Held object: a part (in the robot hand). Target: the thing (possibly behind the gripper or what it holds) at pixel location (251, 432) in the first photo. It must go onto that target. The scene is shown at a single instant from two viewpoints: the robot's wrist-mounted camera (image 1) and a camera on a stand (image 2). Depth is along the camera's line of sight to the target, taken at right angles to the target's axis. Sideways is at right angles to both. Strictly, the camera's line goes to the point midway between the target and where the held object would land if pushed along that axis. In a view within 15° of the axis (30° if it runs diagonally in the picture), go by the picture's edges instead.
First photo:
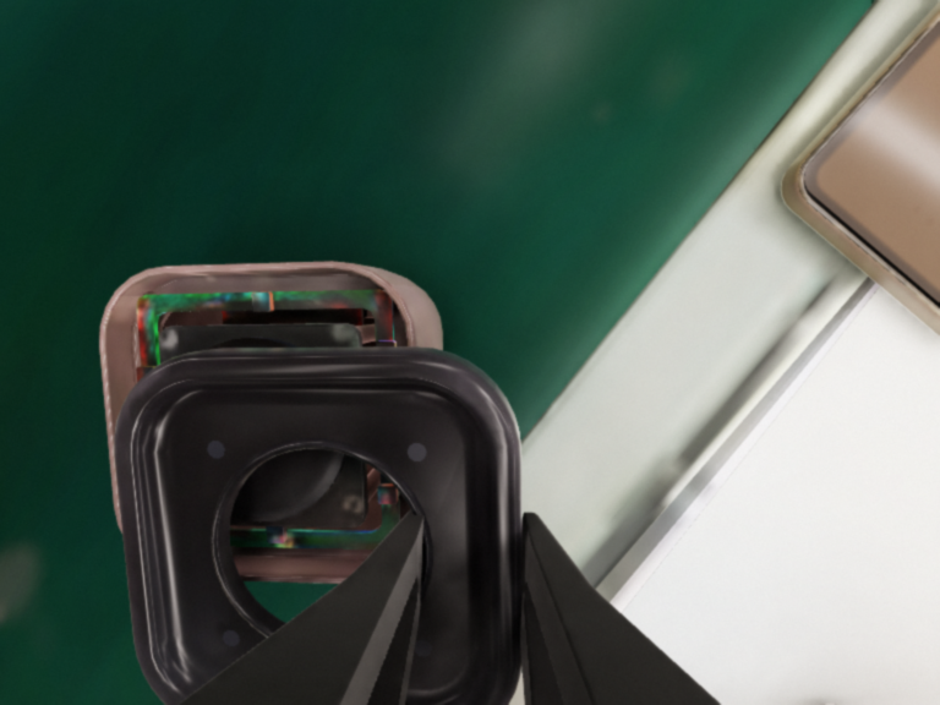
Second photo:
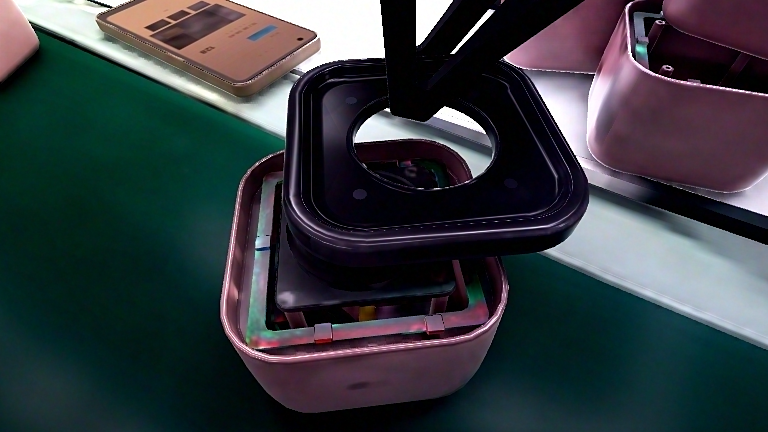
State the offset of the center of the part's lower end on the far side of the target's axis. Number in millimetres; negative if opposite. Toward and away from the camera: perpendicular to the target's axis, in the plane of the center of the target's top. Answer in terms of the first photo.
-2.7

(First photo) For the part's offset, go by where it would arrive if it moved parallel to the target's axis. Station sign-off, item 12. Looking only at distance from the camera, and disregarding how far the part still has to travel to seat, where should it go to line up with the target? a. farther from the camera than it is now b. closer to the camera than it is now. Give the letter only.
a

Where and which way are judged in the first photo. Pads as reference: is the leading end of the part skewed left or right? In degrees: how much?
Right, 4 degrees

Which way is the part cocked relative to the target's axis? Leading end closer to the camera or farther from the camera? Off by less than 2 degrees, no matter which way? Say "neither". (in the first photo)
neither
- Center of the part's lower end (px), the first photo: [327, 539]
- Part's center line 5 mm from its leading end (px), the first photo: [319, 550]
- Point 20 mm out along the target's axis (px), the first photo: [199, 457]
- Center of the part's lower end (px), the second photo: [422, 148]
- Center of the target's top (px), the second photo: [360, 218]
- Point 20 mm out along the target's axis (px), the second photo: [355, 173]
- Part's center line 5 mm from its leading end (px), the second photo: [423, 137]
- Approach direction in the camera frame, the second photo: [0.01, 0.63, 0.77]
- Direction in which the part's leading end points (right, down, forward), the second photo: [-0.01, 0.62, 0.78]
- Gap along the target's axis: 7.9 mm
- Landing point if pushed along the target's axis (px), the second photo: [421, 165]
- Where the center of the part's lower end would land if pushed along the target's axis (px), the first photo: [339, 523]

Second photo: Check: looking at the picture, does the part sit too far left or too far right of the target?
Too far right
